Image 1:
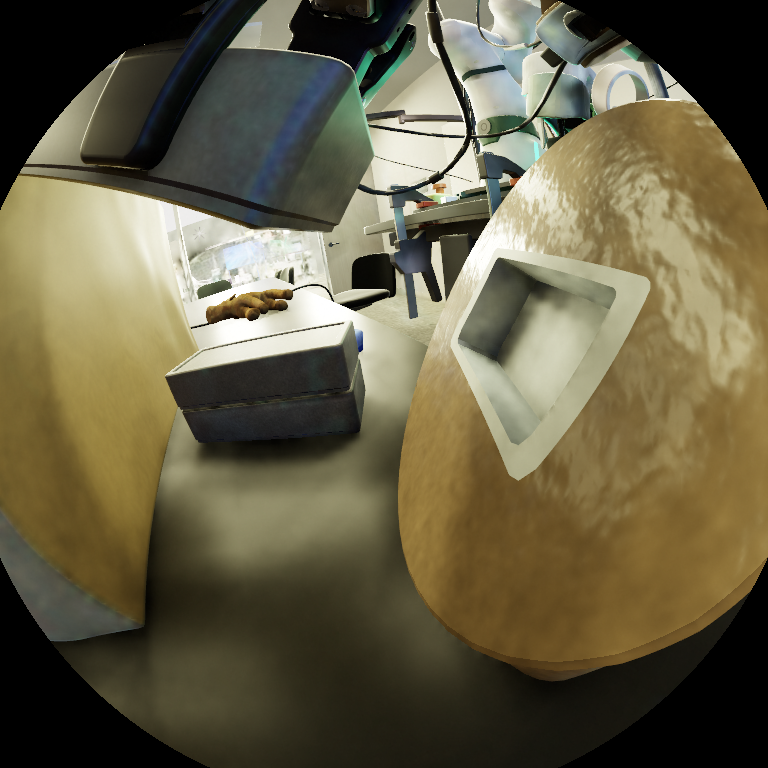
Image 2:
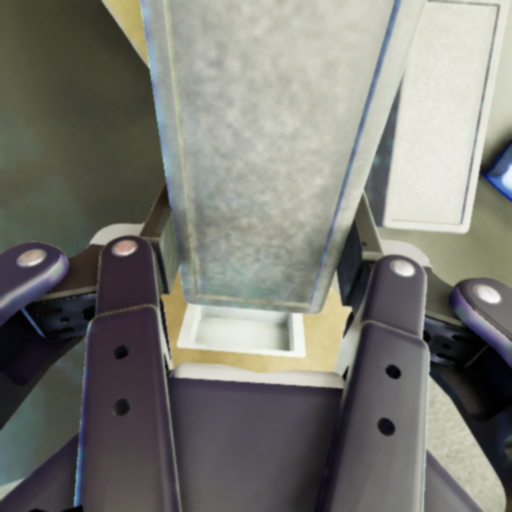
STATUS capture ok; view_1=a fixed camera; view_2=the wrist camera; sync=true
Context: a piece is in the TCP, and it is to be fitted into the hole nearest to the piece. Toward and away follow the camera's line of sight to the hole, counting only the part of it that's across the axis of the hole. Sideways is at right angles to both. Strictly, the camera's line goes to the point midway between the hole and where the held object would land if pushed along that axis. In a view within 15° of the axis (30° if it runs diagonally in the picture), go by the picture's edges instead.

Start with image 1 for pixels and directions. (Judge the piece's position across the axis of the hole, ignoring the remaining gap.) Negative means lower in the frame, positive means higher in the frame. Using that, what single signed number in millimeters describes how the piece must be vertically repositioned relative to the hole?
-14.9 mm

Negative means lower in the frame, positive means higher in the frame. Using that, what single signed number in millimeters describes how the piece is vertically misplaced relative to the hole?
+14.9 mm

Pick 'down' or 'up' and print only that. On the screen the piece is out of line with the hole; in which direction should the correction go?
down

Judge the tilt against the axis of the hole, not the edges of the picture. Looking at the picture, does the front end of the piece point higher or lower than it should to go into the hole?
lower

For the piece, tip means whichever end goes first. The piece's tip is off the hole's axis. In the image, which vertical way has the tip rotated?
Down
